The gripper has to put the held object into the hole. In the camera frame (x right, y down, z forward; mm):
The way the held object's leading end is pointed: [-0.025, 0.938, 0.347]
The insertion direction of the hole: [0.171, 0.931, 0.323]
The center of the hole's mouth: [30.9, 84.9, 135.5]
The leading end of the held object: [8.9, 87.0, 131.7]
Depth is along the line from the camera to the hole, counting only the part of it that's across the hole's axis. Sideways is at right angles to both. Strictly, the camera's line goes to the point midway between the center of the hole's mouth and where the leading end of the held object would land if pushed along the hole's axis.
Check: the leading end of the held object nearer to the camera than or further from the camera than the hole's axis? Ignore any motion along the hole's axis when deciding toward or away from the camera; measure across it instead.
Nearer
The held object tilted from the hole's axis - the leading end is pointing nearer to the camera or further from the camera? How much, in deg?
Further, 1.4°
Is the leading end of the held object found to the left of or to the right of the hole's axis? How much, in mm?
Left, 21.9 mm
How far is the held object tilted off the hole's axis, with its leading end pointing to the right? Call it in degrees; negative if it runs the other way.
-11.3
